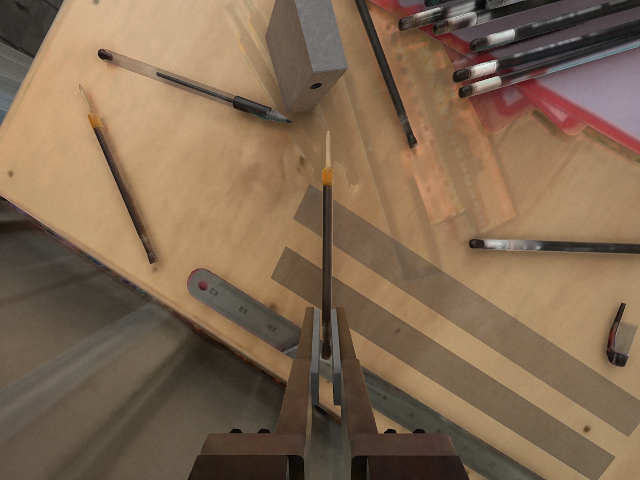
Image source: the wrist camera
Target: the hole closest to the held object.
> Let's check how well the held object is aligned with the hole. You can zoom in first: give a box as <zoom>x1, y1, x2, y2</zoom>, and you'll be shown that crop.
<zoom>260, 50, 410, 200</zoom>
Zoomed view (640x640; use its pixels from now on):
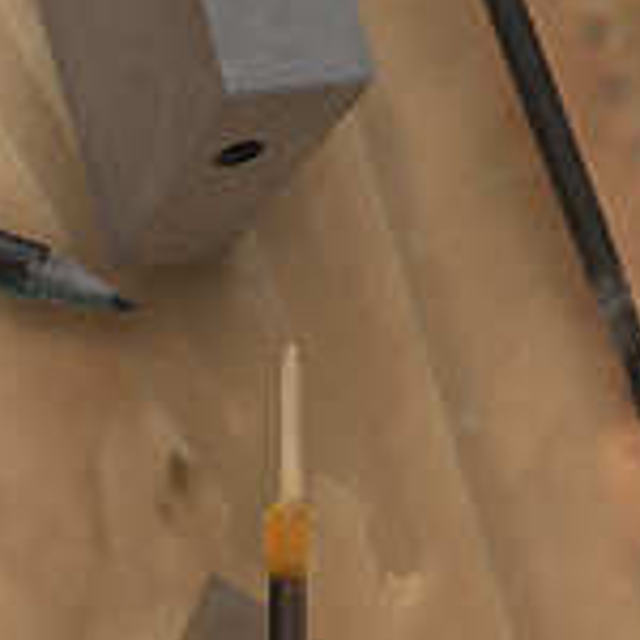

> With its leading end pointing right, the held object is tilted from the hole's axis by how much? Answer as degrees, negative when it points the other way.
15.5

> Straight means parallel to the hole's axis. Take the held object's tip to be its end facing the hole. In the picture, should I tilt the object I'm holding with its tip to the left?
Yes

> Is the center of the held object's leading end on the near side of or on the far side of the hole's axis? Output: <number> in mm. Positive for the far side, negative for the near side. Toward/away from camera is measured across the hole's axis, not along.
-0.4
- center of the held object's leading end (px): (291,345)
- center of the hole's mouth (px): (238,154)
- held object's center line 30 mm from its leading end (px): (289,579)
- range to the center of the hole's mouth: 17.9 cm
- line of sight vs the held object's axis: 72.5°
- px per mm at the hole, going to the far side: 3.0
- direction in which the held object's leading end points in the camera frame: [0.01, -1.00, -0.05]

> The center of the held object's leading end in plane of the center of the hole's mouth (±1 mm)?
no
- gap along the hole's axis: 24.5 mm
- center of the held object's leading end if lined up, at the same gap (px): (290,347)
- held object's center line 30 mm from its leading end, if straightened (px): (351,572)
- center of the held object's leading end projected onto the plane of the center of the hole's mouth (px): (239,152)
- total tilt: 16.6°
